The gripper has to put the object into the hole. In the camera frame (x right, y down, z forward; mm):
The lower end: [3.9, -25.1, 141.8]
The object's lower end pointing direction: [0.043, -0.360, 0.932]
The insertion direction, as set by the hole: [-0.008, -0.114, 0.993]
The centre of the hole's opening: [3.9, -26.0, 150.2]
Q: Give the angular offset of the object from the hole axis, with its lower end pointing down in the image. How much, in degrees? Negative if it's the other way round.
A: -14.6
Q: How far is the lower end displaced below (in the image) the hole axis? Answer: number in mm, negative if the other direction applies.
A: -0.1
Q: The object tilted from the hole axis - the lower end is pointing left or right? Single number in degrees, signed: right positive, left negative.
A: +2.9
